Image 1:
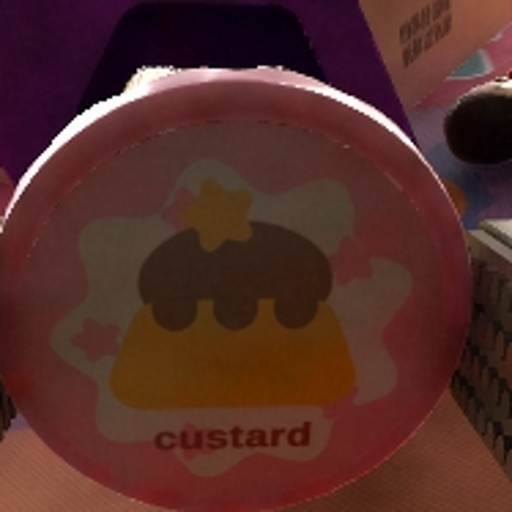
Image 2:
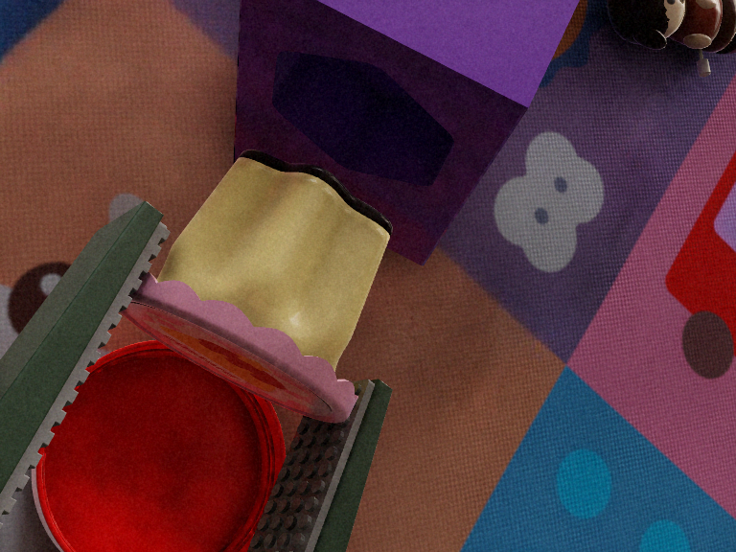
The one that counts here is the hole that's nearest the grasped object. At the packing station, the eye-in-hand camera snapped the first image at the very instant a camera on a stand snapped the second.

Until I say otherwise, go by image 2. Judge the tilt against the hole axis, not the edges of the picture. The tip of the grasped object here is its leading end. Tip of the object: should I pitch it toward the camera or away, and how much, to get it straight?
Away, 4°

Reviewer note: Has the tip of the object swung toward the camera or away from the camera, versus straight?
The tip has swung 4° toward the camera.
